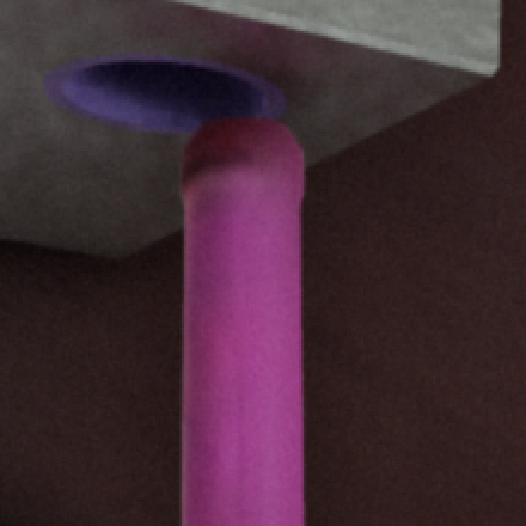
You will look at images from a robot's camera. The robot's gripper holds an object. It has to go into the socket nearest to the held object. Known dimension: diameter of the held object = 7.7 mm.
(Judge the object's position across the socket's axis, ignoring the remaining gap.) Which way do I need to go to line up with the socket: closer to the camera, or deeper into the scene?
Deeper into the scene.

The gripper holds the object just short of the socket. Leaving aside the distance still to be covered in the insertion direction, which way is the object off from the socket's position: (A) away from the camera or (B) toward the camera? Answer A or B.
B

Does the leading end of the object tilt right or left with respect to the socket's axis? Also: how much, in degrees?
4° left

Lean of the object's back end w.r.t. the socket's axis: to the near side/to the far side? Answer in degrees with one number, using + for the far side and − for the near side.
0

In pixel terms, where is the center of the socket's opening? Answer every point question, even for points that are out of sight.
(164, 96)

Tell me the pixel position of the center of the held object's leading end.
(242, 131)

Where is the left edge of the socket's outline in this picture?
(61, 88)

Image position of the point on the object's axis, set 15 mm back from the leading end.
(242, 367)

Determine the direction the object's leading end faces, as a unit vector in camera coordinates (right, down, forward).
[0.00, -0.93, 0.36]

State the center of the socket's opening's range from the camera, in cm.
11.6 cm

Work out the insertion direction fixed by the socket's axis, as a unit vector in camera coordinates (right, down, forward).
[0.07, -0.93, 0.35]

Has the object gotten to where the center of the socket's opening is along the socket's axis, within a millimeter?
no

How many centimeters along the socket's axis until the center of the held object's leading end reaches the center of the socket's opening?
0.30 cm

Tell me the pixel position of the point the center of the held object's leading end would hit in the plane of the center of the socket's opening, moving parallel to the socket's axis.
(245, 87)

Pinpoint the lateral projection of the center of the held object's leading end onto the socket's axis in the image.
(160, 139)
